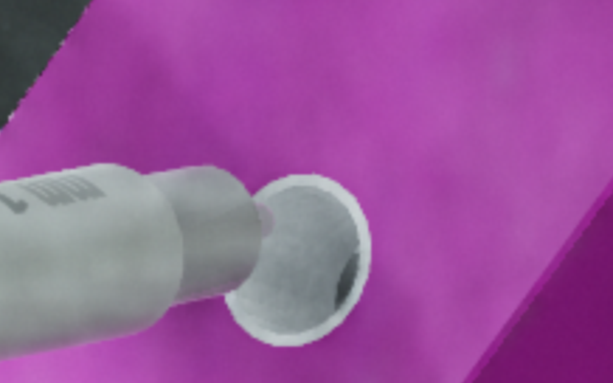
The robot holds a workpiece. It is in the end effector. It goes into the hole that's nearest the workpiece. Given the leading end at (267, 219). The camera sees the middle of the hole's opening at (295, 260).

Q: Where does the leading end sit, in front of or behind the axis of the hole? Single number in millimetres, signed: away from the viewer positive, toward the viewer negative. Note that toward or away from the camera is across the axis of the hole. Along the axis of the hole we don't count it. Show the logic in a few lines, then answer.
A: Leading end at (267, 219), hole at (295, 260)
Gap along the axis ≈ 10.9 mm
Pushed straight in, it lands at (347, 249)
Its miss has a component of 45.4 px toward the viewer
Scale that way ≈ 11.44 px/mm
Offset = 45.4 / 11.44 = 4.0 mm
So: -4.0

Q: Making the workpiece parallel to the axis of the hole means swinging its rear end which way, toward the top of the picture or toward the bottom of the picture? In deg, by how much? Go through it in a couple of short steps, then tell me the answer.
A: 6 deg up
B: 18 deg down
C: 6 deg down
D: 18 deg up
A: Leading end at (267, 219)
30 mm back along its center line: (4, 269)
If it were straight, that would be at (31, 132)
The difference has a component of 138.3 px toward the bottom of the picture
At about 14.74 px/mm, that's 138.3 / 14.74 = 9.4 mm
Its rear end leans asin(9.4 / 30) = 18° that way, so its leading end points toward the top of the picture
So: D

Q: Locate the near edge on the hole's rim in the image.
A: (355, 282)

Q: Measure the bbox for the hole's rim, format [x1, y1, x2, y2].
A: [231, 186, 359, 334]

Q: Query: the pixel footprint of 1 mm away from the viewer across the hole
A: 11.4

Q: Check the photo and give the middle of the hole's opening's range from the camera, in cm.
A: 48.6 cm
